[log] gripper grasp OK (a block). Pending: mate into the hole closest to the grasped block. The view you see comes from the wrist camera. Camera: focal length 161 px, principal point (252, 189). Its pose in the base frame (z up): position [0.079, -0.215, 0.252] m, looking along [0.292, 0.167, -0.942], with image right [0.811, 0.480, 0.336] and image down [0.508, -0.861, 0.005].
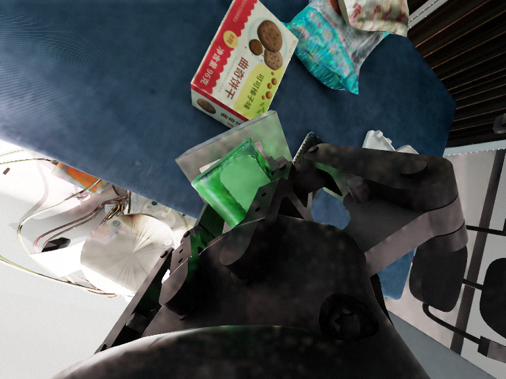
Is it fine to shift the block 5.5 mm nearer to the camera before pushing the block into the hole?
Not yet. That move goes the wrong way. Tilt the block's tail end 6.7° further from the camera, pivoting on its leading end. Turn it 12.2° clockwise, as seen from its tail end. Shift the block 5.5 mm further from the camera. Then push it straight in.

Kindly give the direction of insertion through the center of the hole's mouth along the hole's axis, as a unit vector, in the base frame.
[0.00, 0.53, -0.85]

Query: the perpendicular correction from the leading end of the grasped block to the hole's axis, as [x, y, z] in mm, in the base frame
[3.1, -3.8, -2.4]

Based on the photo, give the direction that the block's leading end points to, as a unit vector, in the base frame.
[0.08, 0.46, -0.88]

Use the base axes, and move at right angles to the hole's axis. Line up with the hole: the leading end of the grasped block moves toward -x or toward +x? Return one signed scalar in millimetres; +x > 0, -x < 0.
3.1
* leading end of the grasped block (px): (244, 186)
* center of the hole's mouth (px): (244, 185)
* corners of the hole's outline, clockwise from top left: (198, 168), (260, 140), (284, 201), (232, 220)
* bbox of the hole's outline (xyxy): [198, 140, 284, 220]
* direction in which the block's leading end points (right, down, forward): [-0.01, -0.36, 0.93]
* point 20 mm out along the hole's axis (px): (243, 195)
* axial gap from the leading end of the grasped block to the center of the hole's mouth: 12.5 mm
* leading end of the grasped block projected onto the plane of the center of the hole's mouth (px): (244, 181)
